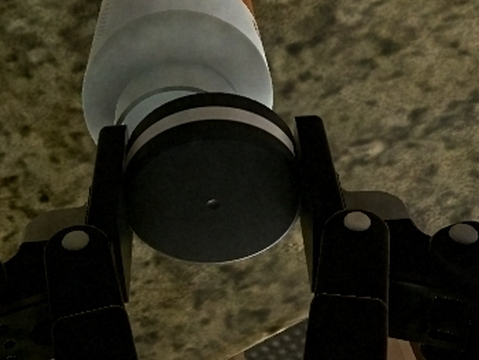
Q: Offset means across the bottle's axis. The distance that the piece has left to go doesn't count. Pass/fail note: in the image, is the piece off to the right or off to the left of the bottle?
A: Off to the right

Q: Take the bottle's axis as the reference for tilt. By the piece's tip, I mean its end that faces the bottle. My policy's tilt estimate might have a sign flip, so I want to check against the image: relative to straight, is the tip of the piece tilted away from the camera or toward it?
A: The tip is tilted toward the camera.

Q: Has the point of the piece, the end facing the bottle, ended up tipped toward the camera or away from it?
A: Toward the camera

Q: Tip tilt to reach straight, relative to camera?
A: 11° away from the camera.
